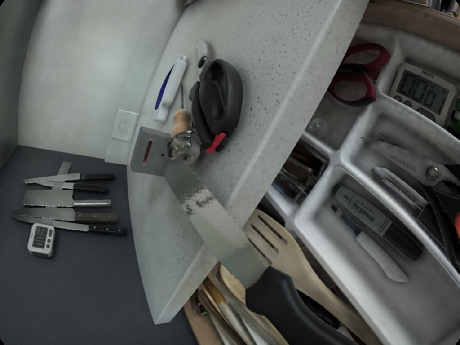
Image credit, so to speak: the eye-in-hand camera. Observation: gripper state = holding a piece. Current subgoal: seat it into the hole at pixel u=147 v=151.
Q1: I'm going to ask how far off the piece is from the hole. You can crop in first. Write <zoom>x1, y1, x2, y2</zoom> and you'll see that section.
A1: <zoom>80, 100, 240, 260</zoom>
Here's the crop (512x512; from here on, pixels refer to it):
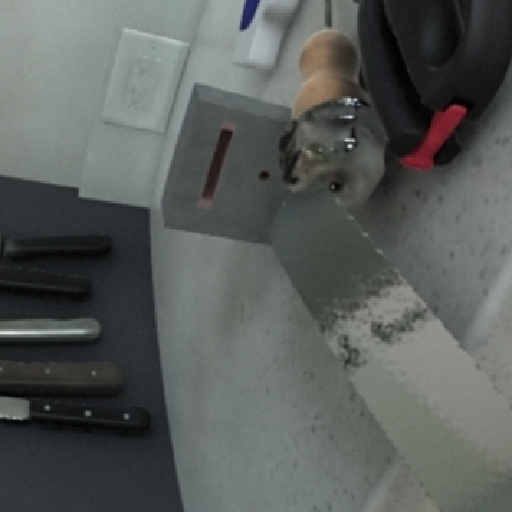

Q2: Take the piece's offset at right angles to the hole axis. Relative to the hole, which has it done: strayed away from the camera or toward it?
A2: toward

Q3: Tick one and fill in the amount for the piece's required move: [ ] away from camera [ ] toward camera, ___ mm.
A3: Away from camera, 4 mm

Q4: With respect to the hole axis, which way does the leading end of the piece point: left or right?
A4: left

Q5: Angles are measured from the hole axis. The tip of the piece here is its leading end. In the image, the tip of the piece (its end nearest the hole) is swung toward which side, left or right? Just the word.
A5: left

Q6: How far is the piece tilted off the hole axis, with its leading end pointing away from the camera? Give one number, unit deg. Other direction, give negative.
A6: -7

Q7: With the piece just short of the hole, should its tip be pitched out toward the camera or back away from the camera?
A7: Back away from the camera

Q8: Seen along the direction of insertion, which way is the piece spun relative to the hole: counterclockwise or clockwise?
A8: It's spun clockwise.

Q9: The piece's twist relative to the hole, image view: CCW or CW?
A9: CW

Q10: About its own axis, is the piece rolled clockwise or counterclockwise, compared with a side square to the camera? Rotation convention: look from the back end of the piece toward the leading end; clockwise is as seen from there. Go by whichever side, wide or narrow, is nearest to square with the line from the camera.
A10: counterclockwise

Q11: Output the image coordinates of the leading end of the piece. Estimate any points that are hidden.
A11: (286, 199)

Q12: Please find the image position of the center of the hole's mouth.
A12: (216, 165)

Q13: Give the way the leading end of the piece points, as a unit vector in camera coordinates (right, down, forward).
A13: [-0.56, -0.53, 0.63]

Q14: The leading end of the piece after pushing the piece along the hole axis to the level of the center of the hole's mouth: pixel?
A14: (254, 139)
